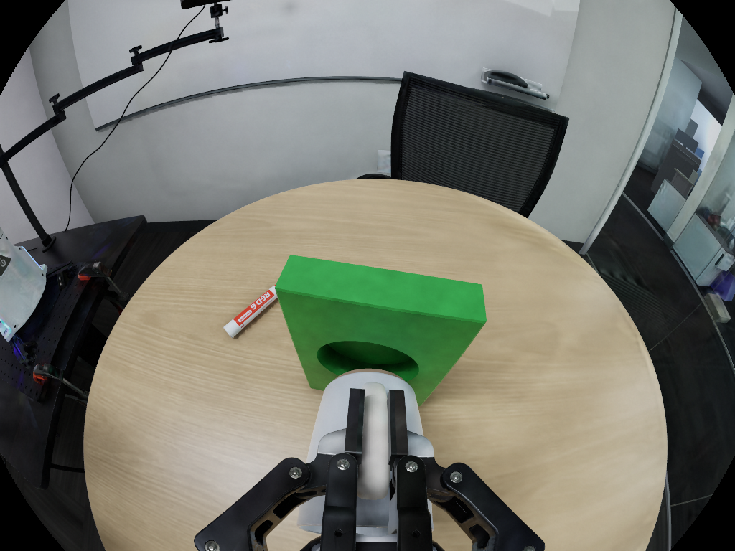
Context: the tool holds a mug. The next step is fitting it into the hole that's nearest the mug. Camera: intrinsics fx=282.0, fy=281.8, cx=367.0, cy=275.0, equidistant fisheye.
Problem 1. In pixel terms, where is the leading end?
[369, 392]
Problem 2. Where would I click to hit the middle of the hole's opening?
[367, 366]
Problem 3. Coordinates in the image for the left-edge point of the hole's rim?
[316, 356]
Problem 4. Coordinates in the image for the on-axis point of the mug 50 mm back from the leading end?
[368, 443]
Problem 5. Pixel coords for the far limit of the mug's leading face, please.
[366, 412]
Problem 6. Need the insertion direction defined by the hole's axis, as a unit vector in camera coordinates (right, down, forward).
[0.16, -0.74, 0.66]
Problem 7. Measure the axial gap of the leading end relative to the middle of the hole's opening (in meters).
0.012 m
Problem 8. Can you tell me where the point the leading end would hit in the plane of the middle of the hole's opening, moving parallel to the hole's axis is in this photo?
[371, 380]
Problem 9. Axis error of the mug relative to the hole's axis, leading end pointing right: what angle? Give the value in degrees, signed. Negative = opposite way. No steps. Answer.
-6
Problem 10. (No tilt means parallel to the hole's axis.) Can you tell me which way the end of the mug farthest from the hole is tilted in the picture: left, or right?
Right
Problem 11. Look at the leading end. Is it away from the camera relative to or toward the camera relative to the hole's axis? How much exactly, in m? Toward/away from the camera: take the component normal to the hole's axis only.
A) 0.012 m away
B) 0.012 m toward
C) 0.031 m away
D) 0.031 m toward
C
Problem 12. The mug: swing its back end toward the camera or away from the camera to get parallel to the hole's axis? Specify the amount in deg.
Away, 17 deg
